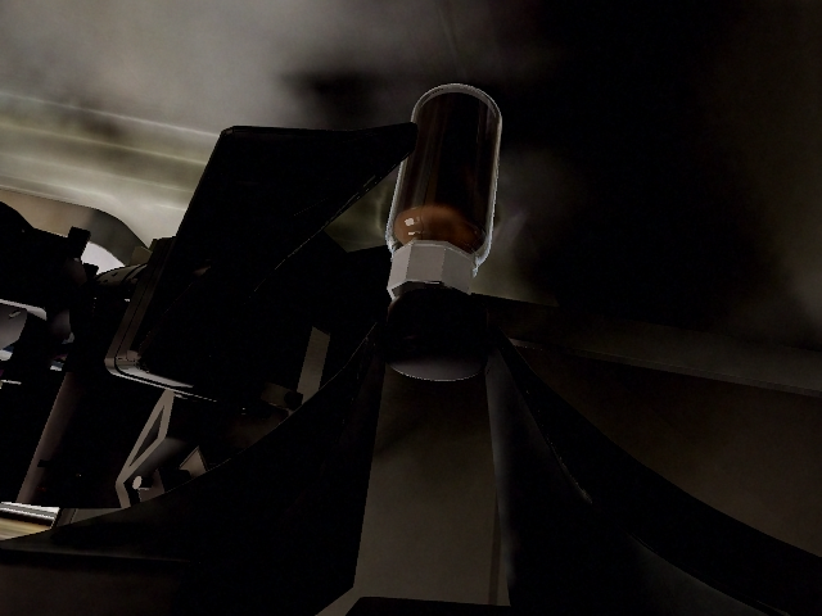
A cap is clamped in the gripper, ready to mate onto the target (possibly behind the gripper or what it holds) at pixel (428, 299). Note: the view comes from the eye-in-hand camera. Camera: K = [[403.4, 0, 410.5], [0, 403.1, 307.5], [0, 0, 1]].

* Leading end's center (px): (437, 314)
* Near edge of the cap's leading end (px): (442, 287)
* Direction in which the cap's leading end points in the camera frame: [0.10, -0.86, 0.51]
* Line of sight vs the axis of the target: 66°
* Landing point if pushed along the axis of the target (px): (439, 303)
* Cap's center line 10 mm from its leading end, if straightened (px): (434, 340)
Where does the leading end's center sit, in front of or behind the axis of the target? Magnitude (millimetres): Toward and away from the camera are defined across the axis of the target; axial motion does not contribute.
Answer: 2.7 mm behind
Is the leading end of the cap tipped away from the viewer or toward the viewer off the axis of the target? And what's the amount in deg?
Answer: 8° away
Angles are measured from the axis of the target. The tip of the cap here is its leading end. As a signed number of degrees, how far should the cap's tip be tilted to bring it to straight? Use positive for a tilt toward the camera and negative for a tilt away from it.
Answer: +8°
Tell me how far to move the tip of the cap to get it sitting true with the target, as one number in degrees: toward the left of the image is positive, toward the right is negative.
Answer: -3°
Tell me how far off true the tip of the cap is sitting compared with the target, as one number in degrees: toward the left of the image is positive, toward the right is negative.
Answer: 3°
